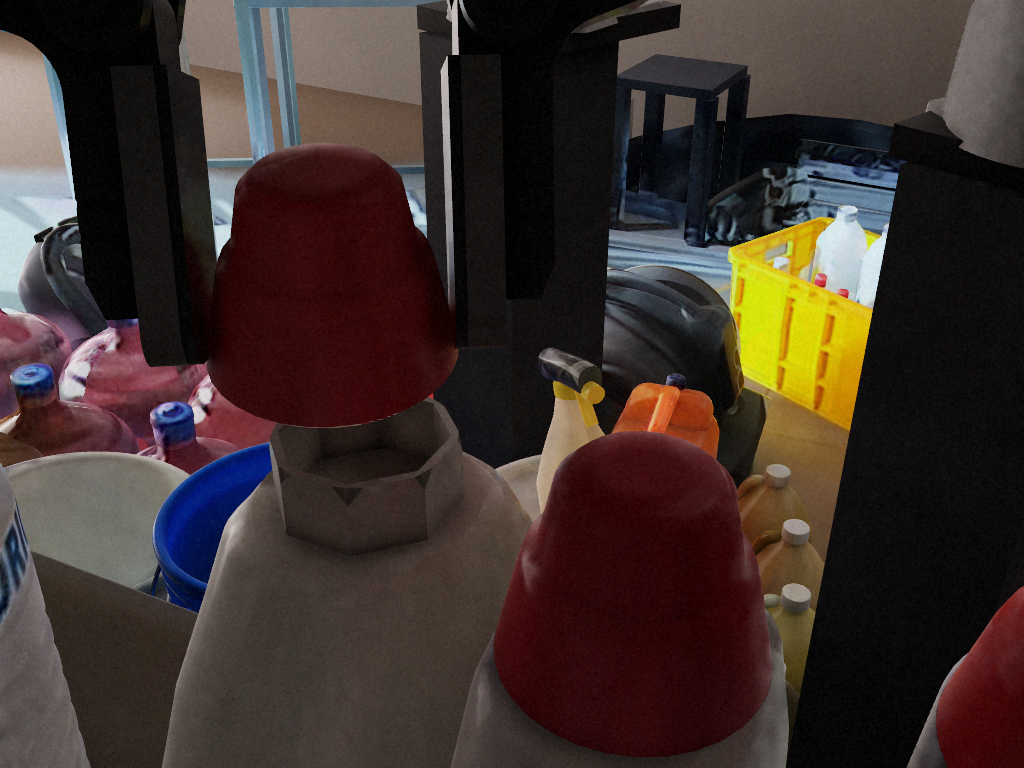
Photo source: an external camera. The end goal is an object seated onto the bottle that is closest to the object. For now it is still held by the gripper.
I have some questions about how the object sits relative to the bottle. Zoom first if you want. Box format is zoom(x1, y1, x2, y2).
zoom(40, 0, 600, 560)
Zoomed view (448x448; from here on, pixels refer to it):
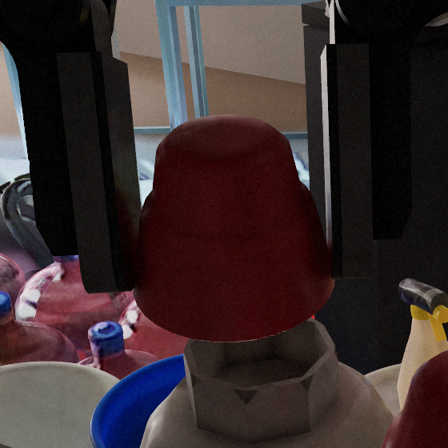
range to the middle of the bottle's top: 16.2 cm
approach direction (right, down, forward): [0.00, 0.86, 0.50]
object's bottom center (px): (235, 283)
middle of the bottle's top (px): (259, 346)
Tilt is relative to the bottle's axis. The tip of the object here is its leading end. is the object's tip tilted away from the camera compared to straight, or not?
yes
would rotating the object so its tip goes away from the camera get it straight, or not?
no
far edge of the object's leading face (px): (232, 230)
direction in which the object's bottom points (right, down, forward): [-0.03, 0.80, 0.61]
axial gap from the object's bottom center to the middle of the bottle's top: 13.4 mm
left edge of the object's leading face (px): (133, 290)
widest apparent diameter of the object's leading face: 200 px
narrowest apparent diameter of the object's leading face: 116 px
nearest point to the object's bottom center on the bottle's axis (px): (254, 282)
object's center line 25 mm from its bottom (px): (224, 155)
